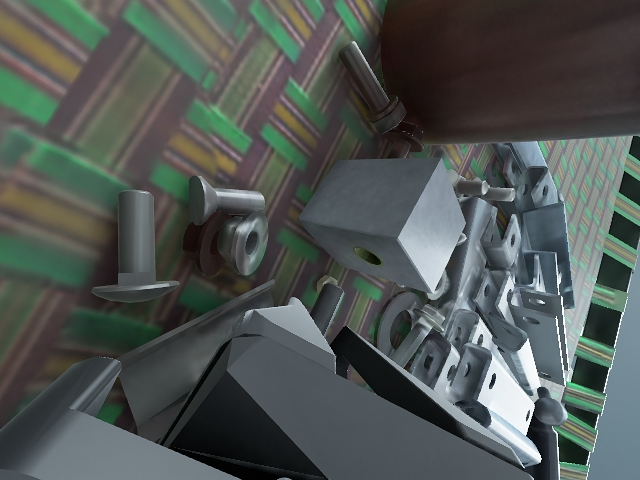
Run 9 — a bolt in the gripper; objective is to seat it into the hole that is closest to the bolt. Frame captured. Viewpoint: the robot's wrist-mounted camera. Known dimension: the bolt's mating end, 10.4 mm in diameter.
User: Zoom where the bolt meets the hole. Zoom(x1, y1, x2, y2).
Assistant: zoom(280, 200, 440, 360)
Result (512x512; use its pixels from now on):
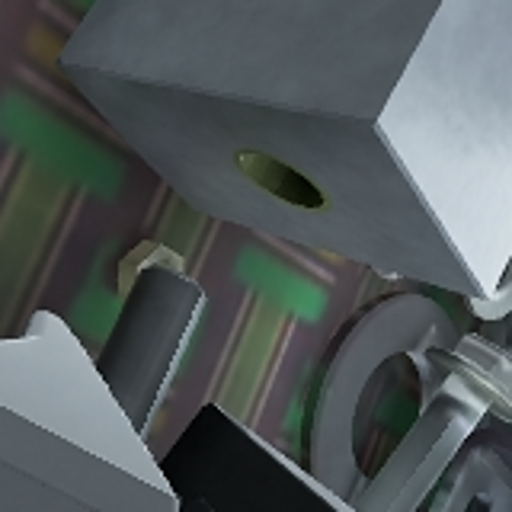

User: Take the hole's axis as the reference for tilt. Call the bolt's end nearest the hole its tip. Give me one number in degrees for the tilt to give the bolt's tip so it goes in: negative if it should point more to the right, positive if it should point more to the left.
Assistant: -6°

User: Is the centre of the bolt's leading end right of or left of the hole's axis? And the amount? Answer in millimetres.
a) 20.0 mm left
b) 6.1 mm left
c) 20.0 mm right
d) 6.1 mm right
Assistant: b

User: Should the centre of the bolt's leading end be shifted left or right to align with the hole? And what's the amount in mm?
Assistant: right, 6.1 mm
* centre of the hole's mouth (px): (281, 181)
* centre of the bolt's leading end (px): (176, 278)
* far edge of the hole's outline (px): (273, 193)
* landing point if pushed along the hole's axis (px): (247, 156)
